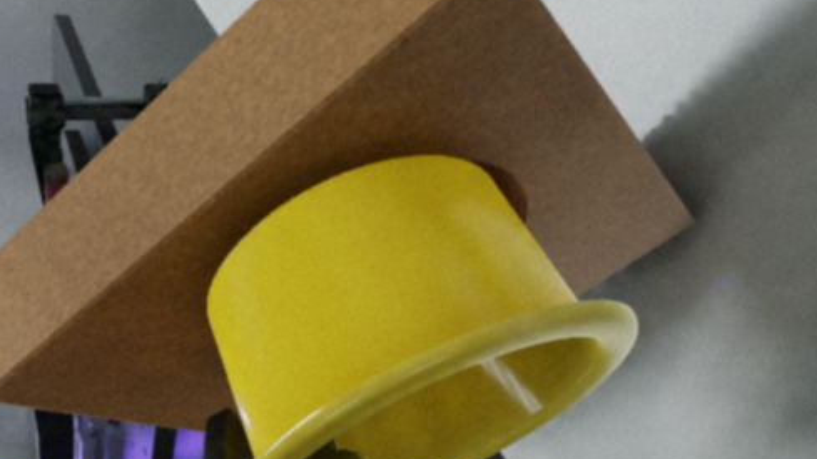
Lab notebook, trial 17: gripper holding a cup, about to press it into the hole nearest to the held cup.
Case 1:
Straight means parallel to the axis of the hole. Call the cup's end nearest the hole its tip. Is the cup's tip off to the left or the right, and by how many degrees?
The left, 2°
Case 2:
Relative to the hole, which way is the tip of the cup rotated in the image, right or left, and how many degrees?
Left, 2 degrees
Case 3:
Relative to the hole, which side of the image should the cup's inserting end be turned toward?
Right
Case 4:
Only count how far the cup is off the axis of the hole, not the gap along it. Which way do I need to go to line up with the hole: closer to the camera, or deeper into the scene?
Deeper into the scene.
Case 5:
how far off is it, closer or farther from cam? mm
closer, 19.8 mm
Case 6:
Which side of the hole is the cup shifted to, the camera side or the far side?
The camera side, 19.8 mm.
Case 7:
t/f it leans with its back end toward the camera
false
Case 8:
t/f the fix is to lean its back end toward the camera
true
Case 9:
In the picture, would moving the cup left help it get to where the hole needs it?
No
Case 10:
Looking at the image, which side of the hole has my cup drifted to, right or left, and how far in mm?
Left, 6.0 mm
